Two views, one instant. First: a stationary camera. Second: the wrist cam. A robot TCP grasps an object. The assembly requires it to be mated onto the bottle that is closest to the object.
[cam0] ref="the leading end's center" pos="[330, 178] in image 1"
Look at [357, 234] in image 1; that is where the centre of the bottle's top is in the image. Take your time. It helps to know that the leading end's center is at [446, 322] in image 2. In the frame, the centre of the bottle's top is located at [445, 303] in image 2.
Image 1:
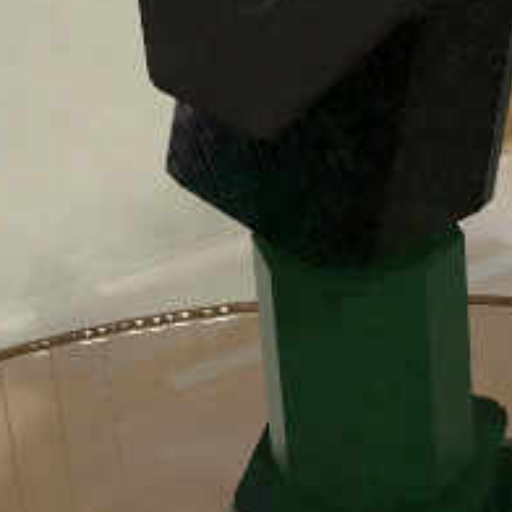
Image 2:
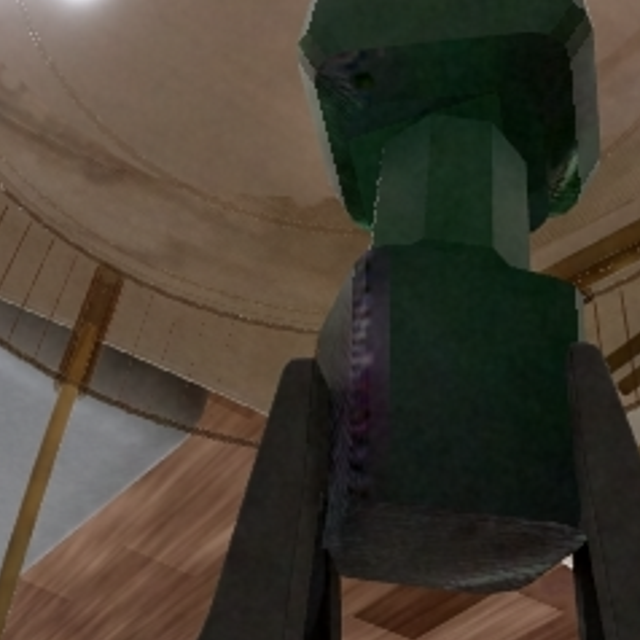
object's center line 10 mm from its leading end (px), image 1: [343, 99]
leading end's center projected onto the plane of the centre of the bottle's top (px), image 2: [447, 288]
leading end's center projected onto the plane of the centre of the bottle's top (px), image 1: [334, 229]
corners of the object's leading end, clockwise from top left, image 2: [368, 234], [599, 286], [508, 391], [308, 354]

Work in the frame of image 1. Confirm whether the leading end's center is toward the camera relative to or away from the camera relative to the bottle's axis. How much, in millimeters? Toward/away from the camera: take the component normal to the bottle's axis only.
away, 1.4 mm

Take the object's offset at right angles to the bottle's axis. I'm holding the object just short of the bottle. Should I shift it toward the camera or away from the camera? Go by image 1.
I should shift it toward the camera.

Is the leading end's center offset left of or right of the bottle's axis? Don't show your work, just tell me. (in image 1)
left

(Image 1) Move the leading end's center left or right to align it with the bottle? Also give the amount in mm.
right, 2.5 mm
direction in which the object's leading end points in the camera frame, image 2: [0.01, -0.85, 0.52]

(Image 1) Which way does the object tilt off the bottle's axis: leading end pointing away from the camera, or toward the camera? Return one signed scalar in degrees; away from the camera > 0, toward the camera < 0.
4
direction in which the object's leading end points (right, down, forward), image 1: [-0.15, 0.83, 0.54]

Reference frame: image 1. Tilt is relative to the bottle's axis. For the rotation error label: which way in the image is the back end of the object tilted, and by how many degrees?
Right, 12°

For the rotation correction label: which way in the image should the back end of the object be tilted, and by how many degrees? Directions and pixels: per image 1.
Left, 12°
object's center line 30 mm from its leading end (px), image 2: [446, 537]

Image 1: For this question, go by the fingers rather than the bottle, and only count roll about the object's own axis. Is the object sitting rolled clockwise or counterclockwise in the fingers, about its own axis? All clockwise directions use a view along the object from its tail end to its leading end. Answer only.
clockwise
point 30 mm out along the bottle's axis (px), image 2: [438, 479]

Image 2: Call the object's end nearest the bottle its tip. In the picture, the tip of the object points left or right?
left

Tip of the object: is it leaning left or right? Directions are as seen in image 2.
Left.

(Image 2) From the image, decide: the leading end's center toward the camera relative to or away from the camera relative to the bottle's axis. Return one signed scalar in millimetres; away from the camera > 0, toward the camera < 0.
-2.9

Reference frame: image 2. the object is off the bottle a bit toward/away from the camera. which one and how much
toward, 2.9 mm
